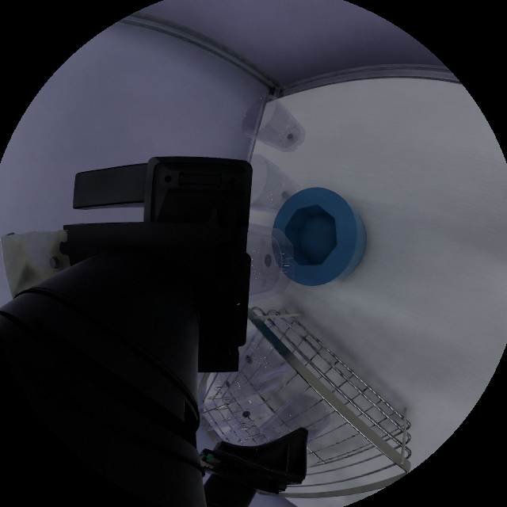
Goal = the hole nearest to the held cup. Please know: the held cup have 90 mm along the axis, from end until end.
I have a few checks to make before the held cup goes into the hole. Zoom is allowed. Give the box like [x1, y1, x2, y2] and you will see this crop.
[230, 170, 430, 370]
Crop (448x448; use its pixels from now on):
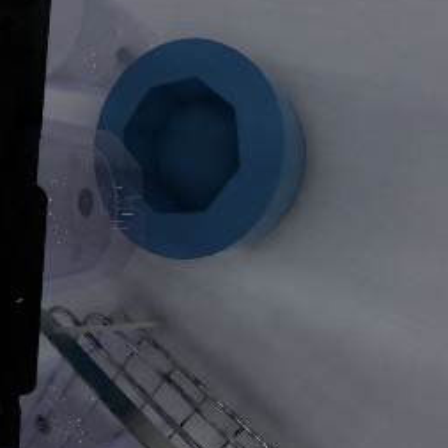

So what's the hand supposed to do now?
Swing the held cup's rear end 4° up in the image and 15° towards the camera, pivoting on its leading end. Shift the held cup 33.4 mm up in the image. Then slide it straight in.

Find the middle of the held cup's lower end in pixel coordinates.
(99, 205)

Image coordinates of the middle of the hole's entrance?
(176, 145)

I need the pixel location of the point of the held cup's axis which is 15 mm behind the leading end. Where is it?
(69, 206)

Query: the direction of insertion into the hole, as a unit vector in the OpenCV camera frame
[0.73, 0.04, 0.68]

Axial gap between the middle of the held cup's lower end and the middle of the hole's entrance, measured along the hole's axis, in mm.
58.7 mm

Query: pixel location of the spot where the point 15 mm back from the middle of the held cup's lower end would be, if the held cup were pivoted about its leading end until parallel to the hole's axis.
(75, 205)

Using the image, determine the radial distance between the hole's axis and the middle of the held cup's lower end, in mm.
33.4
